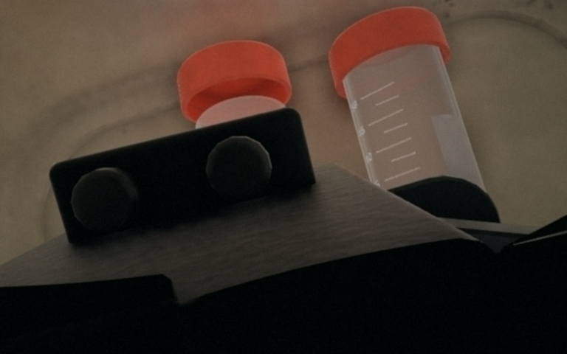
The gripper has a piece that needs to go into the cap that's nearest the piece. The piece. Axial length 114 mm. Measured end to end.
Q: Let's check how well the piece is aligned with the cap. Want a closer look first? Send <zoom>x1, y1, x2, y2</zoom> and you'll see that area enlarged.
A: <zoom>130, 0, 330, 200</zoom>
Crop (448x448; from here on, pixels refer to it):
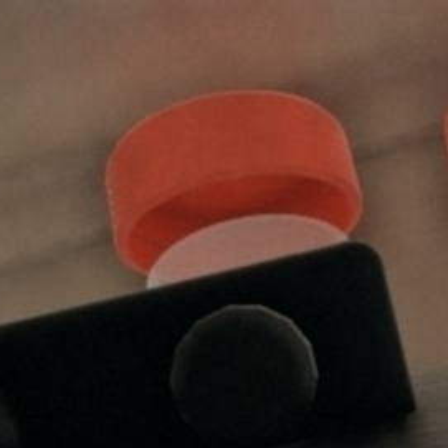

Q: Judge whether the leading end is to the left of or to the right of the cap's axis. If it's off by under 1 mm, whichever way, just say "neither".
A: neither

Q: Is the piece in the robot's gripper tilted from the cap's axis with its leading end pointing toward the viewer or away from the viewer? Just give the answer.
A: Away

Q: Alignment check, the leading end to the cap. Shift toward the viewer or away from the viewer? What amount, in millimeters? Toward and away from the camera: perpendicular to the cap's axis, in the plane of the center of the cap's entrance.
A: Toward, 3.8 mm

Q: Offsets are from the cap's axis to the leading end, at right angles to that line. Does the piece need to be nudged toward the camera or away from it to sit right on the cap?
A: Toward it
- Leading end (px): (252, 275)
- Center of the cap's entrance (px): (241, 232)
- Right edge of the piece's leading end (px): (355, 255)
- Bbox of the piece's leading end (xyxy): [147, 214, 354, 326]
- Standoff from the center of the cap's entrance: 5.1 mm
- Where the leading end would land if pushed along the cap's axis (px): (246, 243)
